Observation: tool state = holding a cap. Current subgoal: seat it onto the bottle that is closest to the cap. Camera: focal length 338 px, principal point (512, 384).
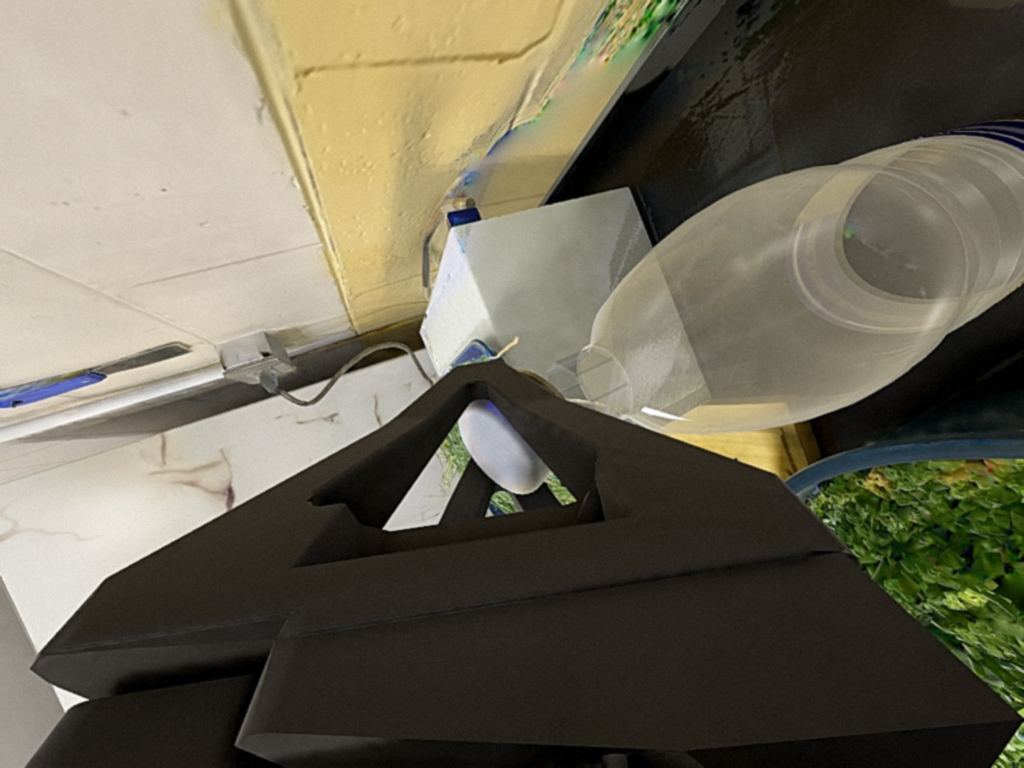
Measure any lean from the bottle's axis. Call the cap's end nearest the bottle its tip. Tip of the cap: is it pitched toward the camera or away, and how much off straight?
Away, 14.5°
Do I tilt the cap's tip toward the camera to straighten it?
Yes.
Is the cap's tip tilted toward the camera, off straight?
No.
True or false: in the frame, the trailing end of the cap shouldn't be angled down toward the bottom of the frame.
True
